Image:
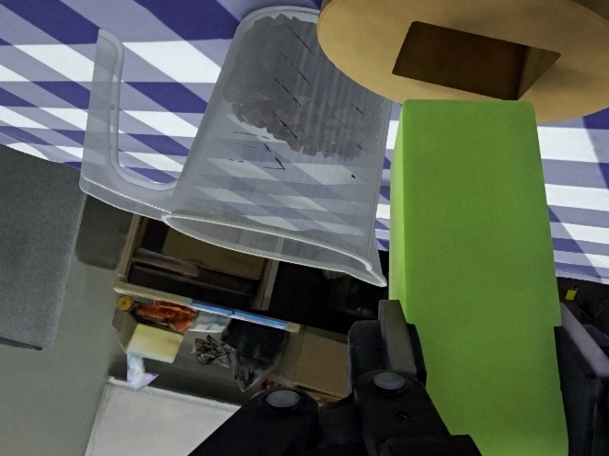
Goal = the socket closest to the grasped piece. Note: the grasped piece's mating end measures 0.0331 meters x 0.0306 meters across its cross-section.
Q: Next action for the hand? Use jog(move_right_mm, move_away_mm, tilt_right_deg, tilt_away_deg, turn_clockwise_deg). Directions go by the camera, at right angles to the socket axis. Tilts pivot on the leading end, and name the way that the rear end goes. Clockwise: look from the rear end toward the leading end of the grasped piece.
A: jog(-0.3, -0.5, -13, 13, 3)

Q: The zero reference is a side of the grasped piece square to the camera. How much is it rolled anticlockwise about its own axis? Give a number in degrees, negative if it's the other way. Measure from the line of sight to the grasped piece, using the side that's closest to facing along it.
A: -12

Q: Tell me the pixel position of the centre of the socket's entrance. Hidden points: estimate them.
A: (469, 64)

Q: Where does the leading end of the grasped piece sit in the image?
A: (457, 128)

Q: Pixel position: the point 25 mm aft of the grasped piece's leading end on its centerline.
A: (463, 214)

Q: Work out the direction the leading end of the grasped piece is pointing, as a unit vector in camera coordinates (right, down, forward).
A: [0.02, -0.91, 0.42]

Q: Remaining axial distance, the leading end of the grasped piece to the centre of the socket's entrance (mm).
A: 18 mm

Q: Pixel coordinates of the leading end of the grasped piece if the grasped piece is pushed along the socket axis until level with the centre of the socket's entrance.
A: (470, 65)

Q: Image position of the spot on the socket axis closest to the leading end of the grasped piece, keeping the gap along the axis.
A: (456, 127)
